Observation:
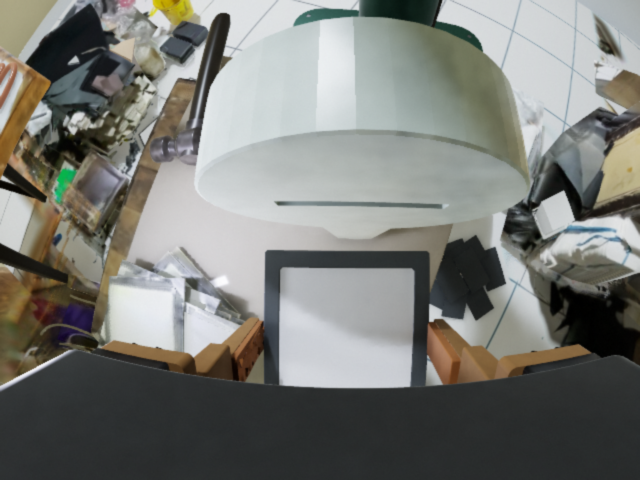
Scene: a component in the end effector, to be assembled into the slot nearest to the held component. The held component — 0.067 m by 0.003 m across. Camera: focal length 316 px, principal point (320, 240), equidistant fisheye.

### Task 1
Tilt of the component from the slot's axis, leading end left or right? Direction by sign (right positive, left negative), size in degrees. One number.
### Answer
-1
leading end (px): (347, 250)
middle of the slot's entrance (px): (362, 204)
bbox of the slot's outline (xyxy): [273, 201, 449, 208]
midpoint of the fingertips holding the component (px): (346, 336)
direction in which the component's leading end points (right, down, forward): [0.02, -0.99, 0.12]
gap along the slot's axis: 19.3 mm
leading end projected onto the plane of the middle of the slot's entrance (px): (348, 203)
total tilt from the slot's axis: 1°
